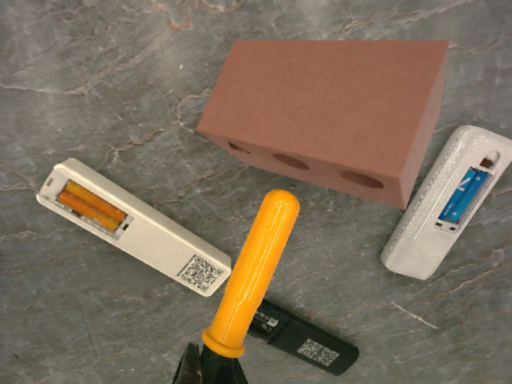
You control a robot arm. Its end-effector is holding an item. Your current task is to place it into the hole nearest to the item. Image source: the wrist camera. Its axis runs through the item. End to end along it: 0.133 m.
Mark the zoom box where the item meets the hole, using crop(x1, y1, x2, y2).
crop(170, 110, 380, 320)
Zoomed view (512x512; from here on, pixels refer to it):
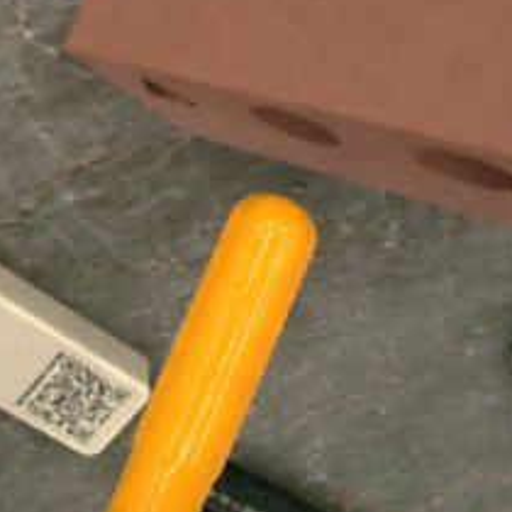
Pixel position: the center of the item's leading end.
x=285, y=199
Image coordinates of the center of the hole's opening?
x=294, y=126
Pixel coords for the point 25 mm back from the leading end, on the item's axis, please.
x=232, y=323
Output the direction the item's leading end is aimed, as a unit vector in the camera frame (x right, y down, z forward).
[0.40, -0.91, 0.10]
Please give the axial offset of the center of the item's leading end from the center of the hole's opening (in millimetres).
13.1 mm
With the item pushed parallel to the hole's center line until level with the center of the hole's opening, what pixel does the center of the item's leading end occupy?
x=311, y=135
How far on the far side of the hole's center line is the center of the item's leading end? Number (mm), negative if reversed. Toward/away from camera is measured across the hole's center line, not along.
+2.1
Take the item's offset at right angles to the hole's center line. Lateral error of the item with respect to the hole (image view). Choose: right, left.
Right
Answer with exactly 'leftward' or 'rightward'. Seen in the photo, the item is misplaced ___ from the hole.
rightward
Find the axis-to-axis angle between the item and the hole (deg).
2 degrees
